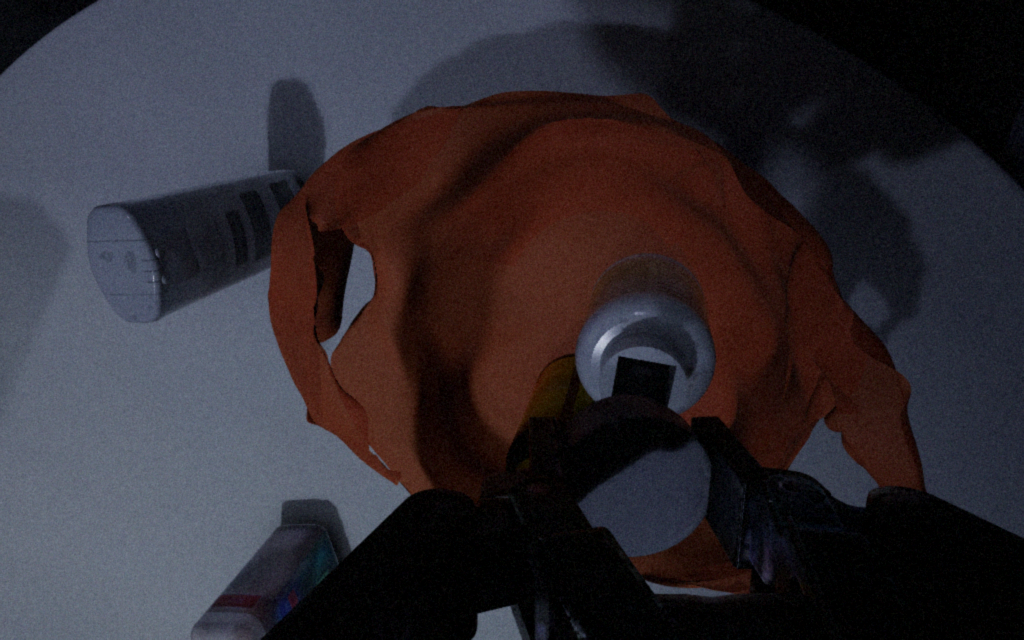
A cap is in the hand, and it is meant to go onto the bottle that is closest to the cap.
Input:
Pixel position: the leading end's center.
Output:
(622, 456)
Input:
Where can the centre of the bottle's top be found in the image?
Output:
(642, 386)
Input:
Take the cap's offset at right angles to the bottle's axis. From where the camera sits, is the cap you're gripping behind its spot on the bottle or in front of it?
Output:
In front
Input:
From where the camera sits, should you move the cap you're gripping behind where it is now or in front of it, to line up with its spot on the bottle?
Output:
Behind
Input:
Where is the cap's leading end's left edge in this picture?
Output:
(555, 456)
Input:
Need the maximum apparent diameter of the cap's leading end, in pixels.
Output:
135 px
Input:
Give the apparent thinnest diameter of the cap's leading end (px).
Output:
118 px
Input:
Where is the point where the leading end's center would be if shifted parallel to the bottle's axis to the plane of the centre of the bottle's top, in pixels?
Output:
(631, 361)
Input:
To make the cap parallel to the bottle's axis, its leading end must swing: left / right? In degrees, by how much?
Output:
Right, 13 degrees
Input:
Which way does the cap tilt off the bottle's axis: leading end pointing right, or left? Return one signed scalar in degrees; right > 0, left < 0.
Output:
-13
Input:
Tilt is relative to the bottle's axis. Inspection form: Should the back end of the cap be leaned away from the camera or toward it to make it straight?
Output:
The back end should be leaned 4° away from the camera.
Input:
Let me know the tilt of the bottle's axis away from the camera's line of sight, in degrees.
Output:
26 degrees
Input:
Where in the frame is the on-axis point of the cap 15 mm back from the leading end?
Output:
(633, 486)
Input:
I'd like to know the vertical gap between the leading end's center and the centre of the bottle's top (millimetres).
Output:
63 mm
